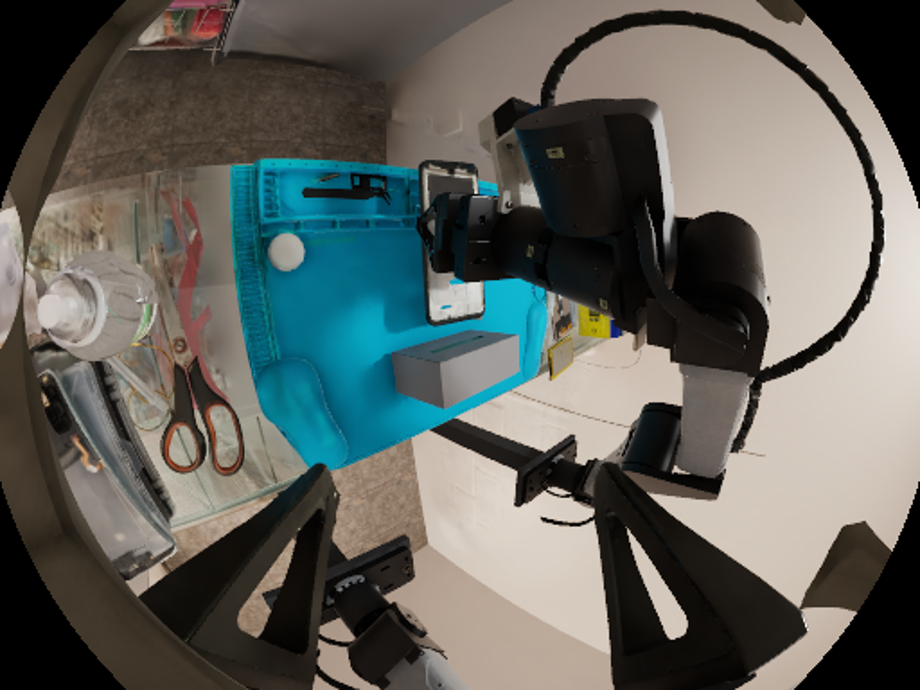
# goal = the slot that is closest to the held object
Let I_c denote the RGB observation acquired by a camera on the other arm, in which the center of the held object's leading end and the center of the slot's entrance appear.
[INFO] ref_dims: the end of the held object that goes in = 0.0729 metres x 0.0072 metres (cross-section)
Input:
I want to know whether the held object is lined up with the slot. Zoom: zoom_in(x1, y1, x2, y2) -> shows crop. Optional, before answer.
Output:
zoom_in(320, 70, 650, 400)
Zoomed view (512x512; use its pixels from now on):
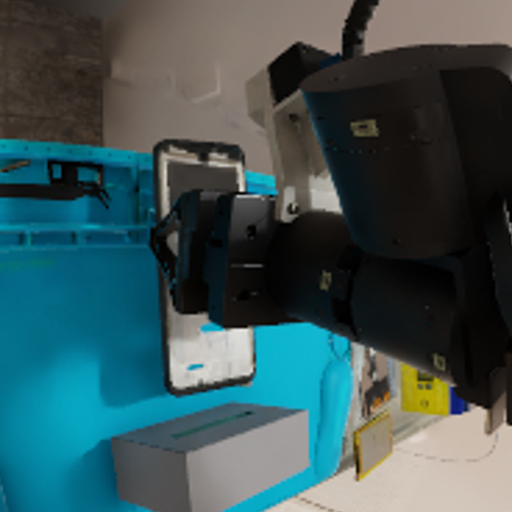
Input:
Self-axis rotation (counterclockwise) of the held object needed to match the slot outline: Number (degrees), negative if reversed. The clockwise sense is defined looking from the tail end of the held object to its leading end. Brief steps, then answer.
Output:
Across its leading end, its midline runs from (173, 397) to (249, 382)
Matched to the slot, that would run from (178, 398) to (244, 381)
So it's rolled about 10° clockwise
Final answer: 10
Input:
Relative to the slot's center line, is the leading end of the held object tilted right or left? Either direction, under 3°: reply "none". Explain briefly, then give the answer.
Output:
Leading end at (213, 389)
50 mm back along its center line: (208, 315)
If it were straight, that would be at (207, 315)
The difference has a component of 0.4 px right
At about 1.52 px/mm, that's 0.4 / 1.52 = 0.3 mm
Its tail end leans asin(0.3 / 50) = 0° that way
Final answer: none
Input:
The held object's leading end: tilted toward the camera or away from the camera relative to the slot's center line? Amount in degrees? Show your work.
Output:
If it were straight, the held object would be seen about 80° from end-on
It's seen about 80° from end-on
Its tail end leans 80 - 80 = 0°
Final answer: 0°
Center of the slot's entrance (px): (215, 423)
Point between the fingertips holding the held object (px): (203, 238)
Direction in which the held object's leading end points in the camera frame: [0.07, 0.97, 0.25]
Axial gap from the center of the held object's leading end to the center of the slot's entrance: 25.3 mm
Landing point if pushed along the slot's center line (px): (216, 426)
